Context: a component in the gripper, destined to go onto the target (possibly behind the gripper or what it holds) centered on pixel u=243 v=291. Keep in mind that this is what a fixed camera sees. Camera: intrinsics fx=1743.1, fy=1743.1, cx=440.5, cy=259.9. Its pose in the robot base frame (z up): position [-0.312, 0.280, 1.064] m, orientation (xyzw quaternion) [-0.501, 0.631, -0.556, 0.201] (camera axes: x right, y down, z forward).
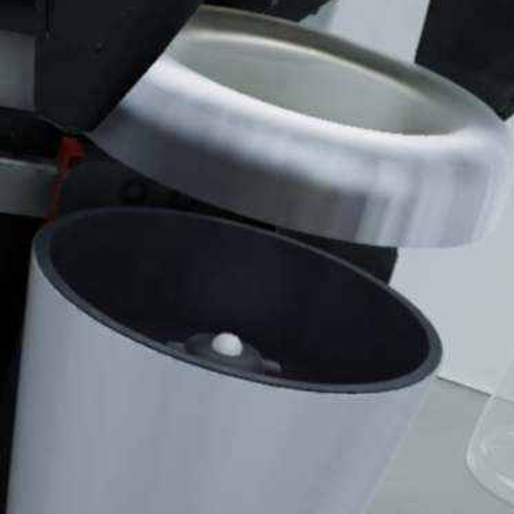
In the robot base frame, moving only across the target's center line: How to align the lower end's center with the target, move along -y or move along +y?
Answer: +y
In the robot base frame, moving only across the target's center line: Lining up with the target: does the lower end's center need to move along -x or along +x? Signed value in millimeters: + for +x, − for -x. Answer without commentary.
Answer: -5
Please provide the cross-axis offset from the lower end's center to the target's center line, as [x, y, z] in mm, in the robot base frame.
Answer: [-5.4, 3.2, 0.0]
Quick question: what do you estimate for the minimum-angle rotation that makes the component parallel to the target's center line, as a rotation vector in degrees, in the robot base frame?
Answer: [1, 0, 0]
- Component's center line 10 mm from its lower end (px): (306, 91)
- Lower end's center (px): (288, 155)
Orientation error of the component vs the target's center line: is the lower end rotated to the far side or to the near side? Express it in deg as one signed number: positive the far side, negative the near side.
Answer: +1
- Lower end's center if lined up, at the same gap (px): (281, 165)
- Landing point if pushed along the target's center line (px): (251, 278)
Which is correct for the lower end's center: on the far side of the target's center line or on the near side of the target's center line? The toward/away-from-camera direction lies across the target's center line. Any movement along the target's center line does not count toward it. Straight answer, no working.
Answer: Far side
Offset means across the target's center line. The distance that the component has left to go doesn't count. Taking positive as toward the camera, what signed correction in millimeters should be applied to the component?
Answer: +6 mm
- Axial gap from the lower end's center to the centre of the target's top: 20 mm
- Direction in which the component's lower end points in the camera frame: [-0.29, 0.90, 0.31]
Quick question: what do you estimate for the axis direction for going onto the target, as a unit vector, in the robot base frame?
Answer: [0.00, 0.00, -1.00]
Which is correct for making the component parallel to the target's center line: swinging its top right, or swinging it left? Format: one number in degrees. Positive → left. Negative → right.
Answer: -1
